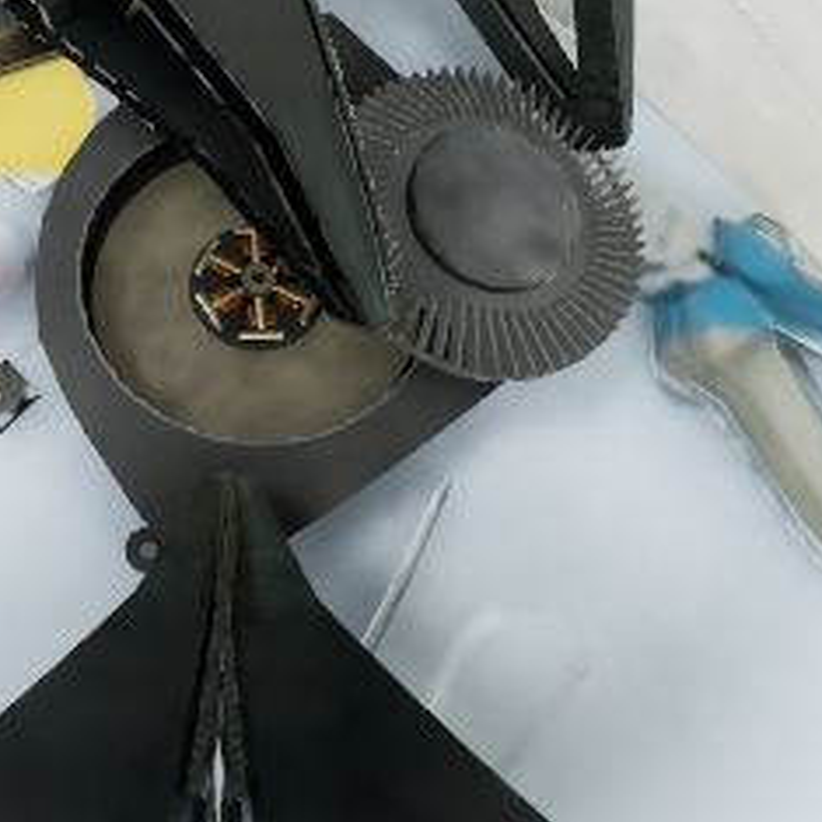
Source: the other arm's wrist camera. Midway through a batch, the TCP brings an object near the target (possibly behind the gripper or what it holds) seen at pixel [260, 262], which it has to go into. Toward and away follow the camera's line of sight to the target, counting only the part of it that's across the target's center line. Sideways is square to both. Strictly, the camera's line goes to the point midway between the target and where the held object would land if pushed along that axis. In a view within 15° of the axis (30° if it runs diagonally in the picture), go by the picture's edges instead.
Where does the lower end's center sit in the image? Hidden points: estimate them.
[487, 215]

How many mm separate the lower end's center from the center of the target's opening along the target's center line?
5.5 mm

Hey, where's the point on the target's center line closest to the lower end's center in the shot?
[261, 247]

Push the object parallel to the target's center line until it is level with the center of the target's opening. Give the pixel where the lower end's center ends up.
[478, 230]

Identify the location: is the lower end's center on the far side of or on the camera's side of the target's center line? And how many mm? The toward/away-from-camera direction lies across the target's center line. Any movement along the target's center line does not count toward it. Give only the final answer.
Far side, 22.0 mm

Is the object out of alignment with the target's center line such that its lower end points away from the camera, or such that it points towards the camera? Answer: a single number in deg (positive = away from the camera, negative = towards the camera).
0
